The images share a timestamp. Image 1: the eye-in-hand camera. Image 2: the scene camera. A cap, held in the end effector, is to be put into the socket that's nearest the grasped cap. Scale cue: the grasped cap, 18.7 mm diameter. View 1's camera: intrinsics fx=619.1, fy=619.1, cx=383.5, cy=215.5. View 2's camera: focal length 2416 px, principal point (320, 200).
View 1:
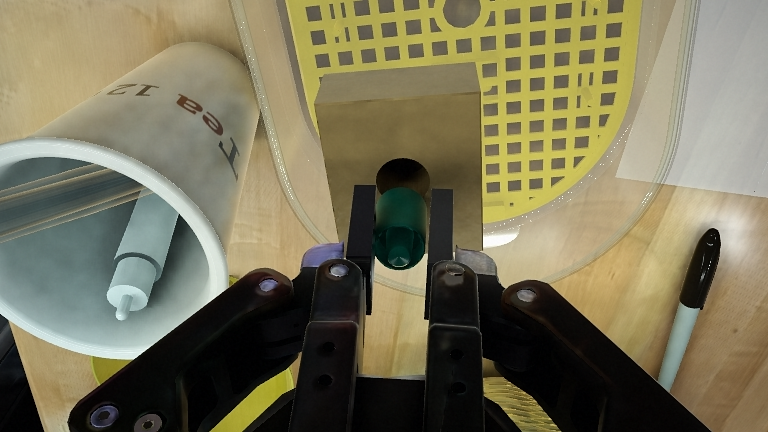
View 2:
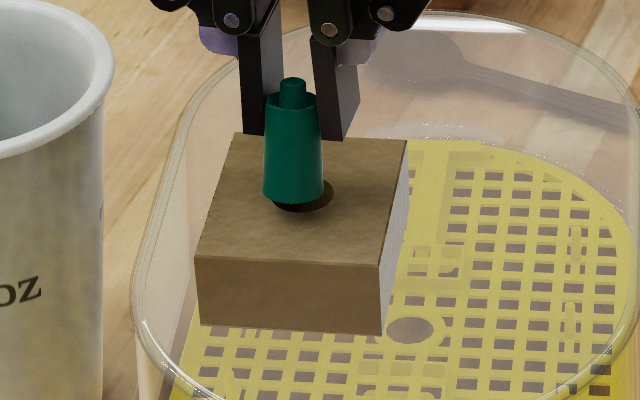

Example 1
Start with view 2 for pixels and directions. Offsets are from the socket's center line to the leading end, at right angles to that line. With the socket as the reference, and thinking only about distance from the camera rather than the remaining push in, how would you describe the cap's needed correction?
Further from the camera
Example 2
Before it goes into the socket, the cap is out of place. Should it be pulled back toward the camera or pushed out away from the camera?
Pushed out
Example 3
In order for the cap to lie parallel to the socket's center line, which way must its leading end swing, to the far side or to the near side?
Far side
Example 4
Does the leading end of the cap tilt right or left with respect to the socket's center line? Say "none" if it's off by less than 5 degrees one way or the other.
none
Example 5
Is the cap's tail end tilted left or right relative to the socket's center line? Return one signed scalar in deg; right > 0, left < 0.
4
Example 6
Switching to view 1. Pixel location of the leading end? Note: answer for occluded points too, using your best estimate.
(401, 211)
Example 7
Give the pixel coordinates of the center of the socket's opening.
(402, 181)
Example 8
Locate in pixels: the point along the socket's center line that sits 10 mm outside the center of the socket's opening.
(402, 196)
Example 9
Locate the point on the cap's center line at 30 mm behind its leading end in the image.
(399, 247)
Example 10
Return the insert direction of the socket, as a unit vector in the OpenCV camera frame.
[0.05, -0.57, 0.82]
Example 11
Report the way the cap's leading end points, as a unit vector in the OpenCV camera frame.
[0.04, -0.39, 0.92]
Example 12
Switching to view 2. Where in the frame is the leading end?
(292, 191)
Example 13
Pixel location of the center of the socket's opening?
(302, 193)
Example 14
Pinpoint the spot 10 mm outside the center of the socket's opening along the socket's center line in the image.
(300, 167)
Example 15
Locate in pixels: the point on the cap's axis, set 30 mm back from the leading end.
(293, 100)
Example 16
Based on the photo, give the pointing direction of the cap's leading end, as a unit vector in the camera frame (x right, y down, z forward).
[-0.01, 0.91, 0.42]
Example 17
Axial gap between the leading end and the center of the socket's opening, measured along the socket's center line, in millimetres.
6.9 mm
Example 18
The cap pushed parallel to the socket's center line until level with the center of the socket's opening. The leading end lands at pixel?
(294, 209)
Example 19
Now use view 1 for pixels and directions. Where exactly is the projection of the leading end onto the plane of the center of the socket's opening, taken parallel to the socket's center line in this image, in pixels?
(401, 200)
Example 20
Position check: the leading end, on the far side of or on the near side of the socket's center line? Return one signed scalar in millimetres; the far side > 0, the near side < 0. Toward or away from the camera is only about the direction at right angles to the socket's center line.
8.4
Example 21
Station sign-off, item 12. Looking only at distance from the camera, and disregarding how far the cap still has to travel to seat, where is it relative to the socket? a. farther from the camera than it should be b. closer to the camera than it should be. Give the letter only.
a
